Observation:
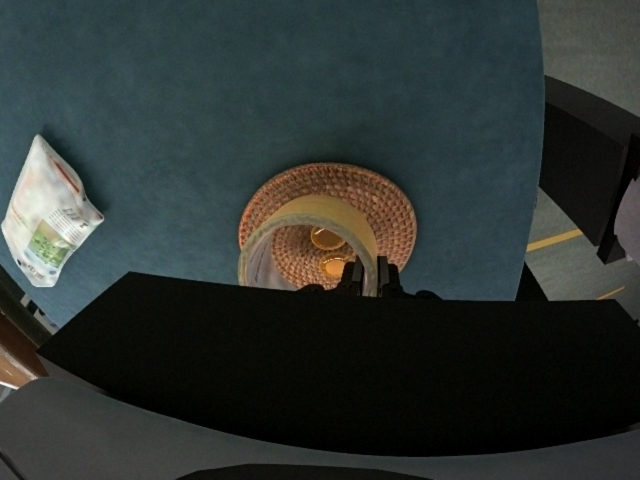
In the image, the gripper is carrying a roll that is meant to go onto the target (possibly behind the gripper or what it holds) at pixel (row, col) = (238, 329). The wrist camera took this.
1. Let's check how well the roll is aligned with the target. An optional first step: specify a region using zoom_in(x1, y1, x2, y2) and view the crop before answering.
zoom_in(210, 180, 390, 360)
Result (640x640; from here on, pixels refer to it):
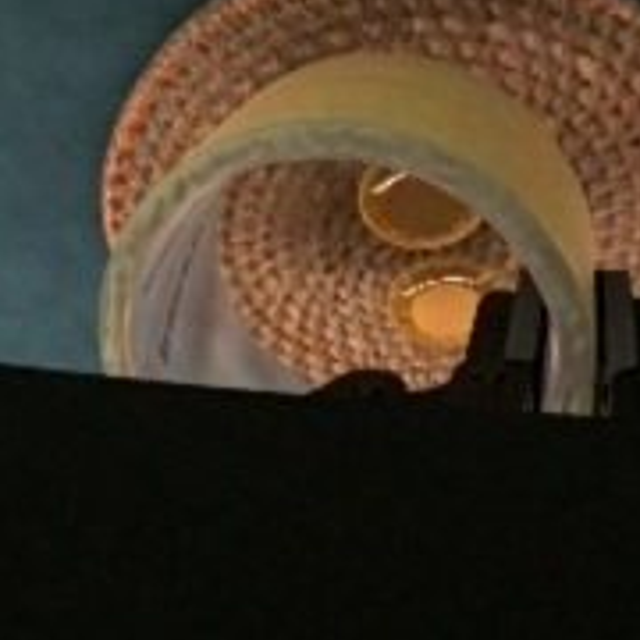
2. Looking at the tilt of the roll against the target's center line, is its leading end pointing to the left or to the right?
right
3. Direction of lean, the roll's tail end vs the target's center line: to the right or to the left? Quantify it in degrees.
9 degrees left
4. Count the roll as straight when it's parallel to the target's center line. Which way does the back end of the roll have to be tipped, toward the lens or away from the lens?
Away from the lens
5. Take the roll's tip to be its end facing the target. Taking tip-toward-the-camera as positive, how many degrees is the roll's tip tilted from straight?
-18 degrees
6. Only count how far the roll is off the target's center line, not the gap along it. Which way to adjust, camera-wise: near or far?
Far.
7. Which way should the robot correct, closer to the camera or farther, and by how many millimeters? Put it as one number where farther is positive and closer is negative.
+3.0 mm
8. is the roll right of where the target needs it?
no
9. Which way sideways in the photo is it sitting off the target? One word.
left
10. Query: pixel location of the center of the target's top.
(423, 207)
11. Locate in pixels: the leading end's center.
(386, 254)
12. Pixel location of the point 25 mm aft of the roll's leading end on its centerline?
(365, 303)
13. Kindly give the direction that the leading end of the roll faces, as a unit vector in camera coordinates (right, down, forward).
[0.16, -0.35, 0.92]
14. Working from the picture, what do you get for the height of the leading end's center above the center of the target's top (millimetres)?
20.1
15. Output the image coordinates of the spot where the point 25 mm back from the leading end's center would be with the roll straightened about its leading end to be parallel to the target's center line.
(386, 335)
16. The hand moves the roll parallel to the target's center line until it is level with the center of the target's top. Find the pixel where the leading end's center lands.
(386, 197)
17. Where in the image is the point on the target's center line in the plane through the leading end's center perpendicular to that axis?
(425, 264)
